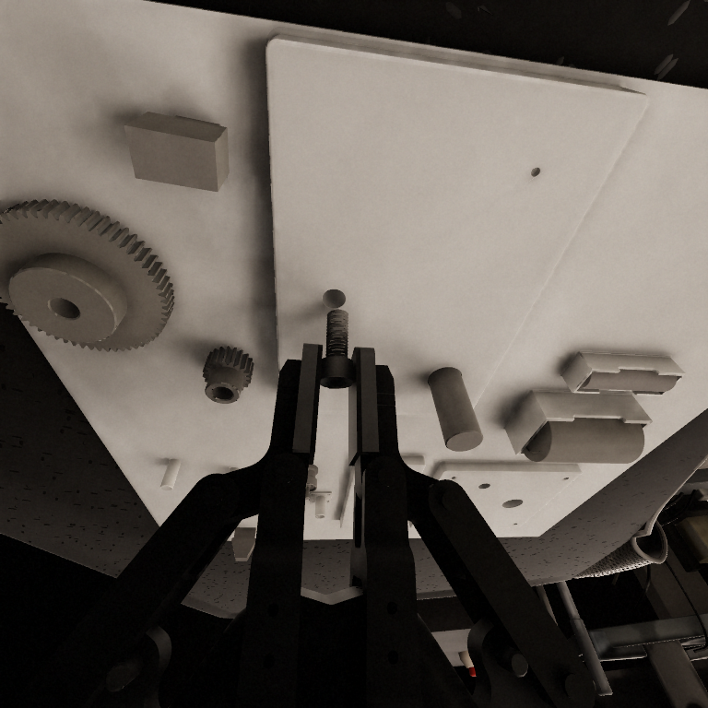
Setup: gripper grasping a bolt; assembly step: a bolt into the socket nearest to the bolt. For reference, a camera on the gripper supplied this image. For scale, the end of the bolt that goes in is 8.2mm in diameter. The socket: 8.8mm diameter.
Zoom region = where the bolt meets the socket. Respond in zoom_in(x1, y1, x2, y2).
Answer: zoom_in(260, 250, 400, 390)
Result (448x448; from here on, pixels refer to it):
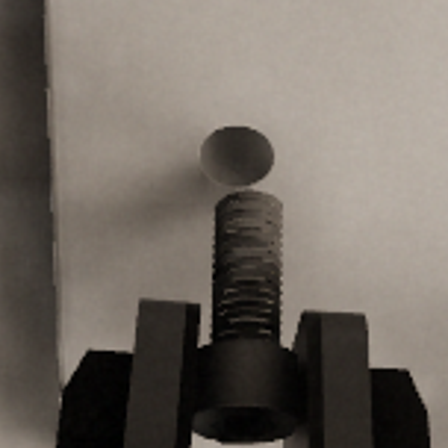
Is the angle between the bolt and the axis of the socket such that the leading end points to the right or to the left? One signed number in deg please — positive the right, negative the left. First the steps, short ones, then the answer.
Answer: Leading end at (248, 206)
20 mm back along its center line: (245, 358)
If it were straight, that would be at (252, 320)
The difference has a component of 8.1 px to the left
At about 8.99 px/mm, that's 8.1 / 8.99 = 0.9 mm
Its rear end leans asin(0.9 / 20) = 3° that way, so its leading end points to the right
Answer: 3
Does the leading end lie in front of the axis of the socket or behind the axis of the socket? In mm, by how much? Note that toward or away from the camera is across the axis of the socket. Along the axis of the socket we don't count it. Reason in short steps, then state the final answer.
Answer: Leading end at (248, 206), socket at (236, 157)
Gap along the axis ≈ 5.7 mm
Pushed straight in, it lands at (248, 178)
Its miss has a component of 20.9 px away from the viewer
Scale that way ≈ 6.6 px/mm
Offset = 20.9 / 6.6 = 3.2 mm
Answer: behind, 3.2 mm
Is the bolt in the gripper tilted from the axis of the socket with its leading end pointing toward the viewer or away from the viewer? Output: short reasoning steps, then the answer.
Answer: If it were straight, the bolt would be seen about 38° from end-on
It's seen about 59° from end-on
Its rear end leans 59 - 38 = 21° away from the viewer, so its leading end points toward the viewer
Answer: toward
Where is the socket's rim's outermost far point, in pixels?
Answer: (237, 187)
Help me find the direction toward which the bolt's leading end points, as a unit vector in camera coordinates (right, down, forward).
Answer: [0.00, -0.91, 0.41]
